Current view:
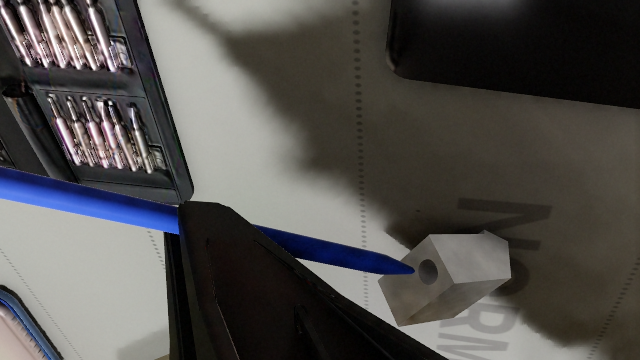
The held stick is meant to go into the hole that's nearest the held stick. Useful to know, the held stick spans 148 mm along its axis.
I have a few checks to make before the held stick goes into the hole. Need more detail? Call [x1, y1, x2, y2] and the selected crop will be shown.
[320, 190, 490, 360]
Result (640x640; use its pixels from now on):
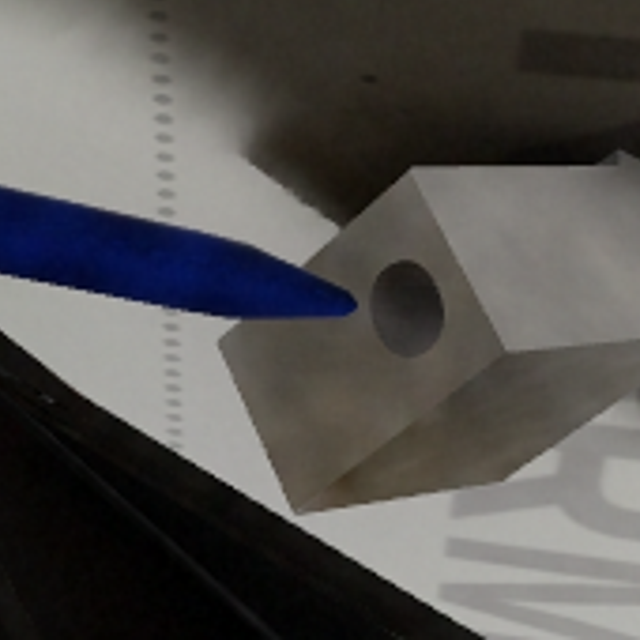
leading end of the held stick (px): (353, 305)
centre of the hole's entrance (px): (406, 309)
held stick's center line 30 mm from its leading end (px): (51, 241)
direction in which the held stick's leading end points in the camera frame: [0.84, 0.25, 0.48]
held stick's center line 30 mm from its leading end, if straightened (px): (69, 325)
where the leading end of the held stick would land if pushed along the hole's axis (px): (420, 300)
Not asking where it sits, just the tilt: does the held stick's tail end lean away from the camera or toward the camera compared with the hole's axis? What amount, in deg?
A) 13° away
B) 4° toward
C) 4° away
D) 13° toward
C
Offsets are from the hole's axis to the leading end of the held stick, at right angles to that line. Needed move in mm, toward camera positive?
-1.7 mm
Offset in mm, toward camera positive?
1.7 mm
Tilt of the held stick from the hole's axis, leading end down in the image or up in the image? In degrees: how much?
down, 12°
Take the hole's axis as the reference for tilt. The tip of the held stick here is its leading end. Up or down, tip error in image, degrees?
Down 12°
